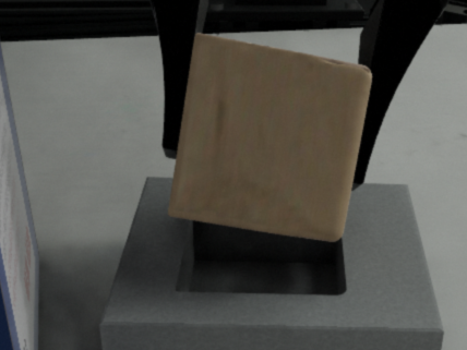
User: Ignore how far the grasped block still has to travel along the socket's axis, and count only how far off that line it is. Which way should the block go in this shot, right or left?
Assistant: It should go right.

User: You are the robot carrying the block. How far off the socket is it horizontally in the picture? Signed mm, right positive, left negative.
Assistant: -3.5 mm

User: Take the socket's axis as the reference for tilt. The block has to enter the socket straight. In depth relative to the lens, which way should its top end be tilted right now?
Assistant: Toward the lens

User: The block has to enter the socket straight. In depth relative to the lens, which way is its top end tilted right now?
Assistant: Away from the lens

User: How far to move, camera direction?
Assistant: 1.9 mm away from the camera.

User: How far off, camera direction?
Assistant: 1.9 mm too close to the camera.

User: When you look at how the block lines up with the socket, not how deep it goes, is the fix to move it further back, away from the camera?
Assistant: Yes

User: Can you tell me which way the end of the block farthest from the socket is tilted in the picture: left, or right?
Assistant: Right

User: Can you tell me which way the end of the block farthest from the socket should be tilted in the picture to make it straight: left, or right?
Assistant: Left

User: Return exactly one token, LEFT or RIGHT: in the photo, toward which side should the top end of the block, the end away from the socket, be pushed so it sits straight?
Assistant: LEFT
